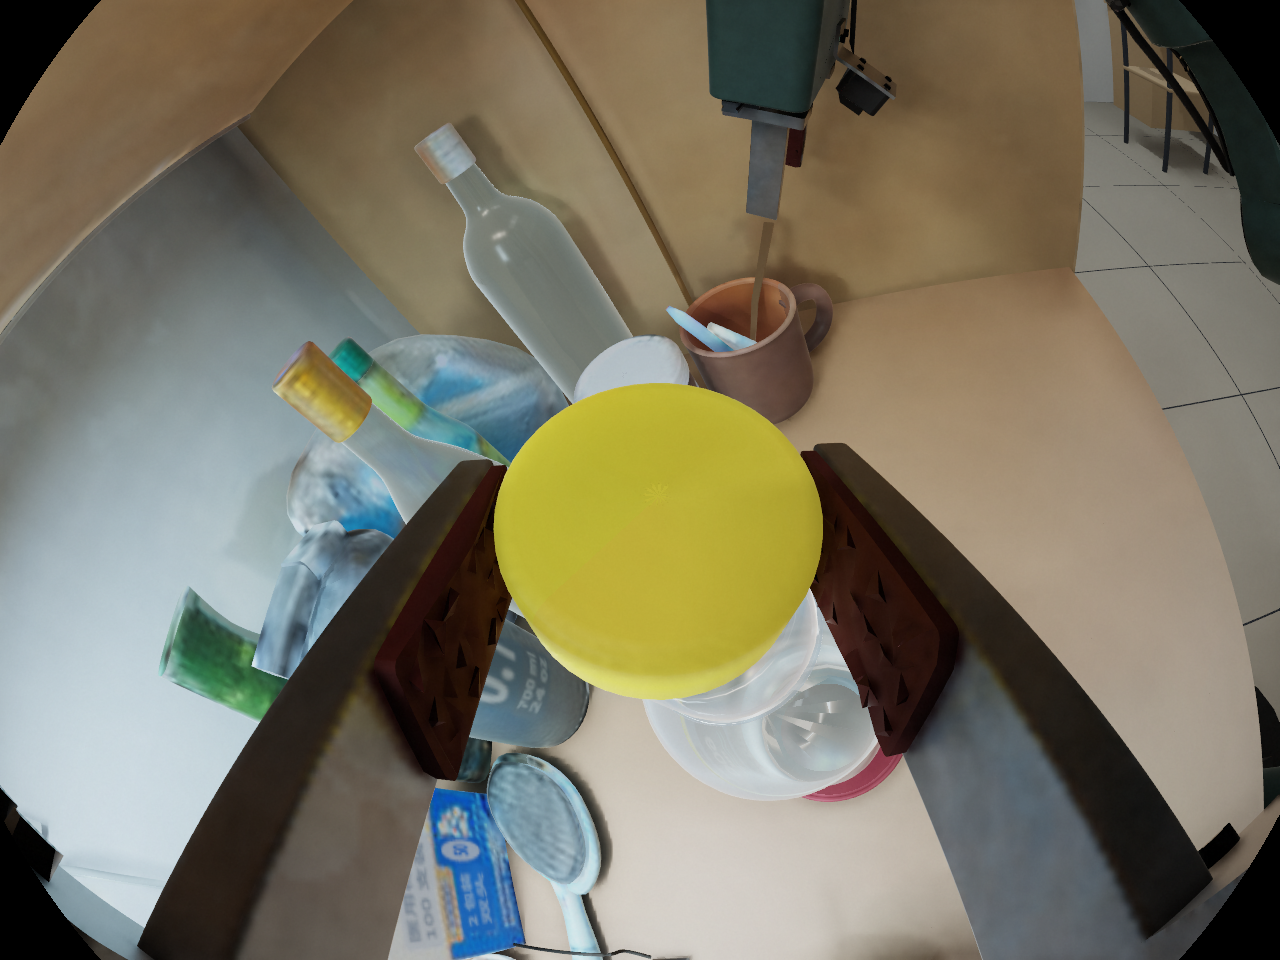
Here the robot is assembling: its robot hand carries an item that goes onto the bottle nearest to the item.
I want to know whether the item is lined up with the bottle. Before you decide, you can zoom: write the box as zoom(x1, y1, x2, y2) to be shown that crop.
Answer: zoom(460, 410, 880, 830)
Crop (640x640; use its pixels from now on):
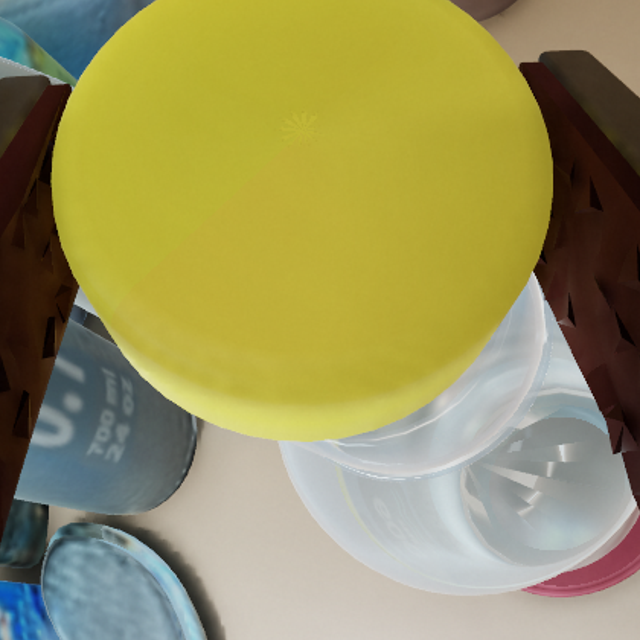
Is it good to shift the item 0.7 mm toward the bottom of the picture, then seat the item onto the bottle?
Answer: No. Swing the item's tail end 24° left, pivoting on its leading end. Then make that move, and guide it straight on.
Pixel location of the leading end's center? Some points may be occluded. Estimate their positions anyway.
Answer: (301, 228)
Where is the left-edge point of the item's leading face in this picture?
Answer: (91, 231)
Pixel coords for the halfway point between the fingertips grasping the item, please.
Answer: (299, 150)
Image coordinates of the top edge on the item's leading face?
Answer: (297, 58)
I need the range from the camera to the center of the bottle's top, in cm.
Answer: 8.6 cm
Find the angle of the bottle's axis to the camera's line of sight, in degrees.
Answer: 28
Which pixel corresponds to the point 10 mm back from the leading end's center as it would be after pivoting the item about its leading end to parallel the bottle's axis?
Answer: (254, 180)
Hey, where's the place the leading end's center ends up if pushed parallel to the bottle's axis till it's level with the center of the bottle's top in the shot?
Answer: (362, 290)
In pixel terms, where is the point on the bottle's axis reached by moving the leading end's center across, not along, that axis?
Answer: (304, 234)
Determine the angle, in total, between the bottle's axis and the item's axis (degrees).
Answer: 24
